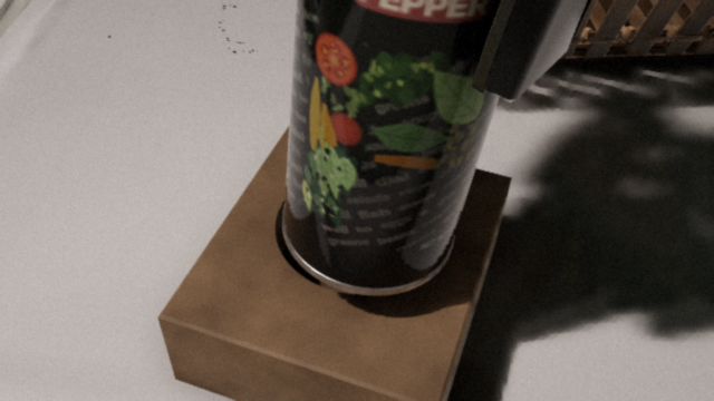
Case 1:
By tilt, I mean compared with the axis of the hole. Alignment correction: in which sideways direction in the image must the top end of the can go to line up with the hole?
Left

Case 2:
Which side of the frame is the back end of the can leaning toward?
Right

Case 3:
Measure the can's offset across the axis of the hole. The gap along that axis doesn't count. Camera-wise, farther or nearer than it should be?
Nearer

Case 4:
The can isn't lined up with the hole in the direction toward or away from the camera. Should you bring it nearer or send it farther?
Farther

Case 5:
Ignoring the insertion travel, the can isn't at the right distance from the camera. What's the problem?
It's too close to the camera.

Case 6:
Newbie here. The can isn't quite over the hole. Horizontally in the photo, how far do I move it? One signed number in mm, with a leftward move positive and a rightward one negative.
+1 mm
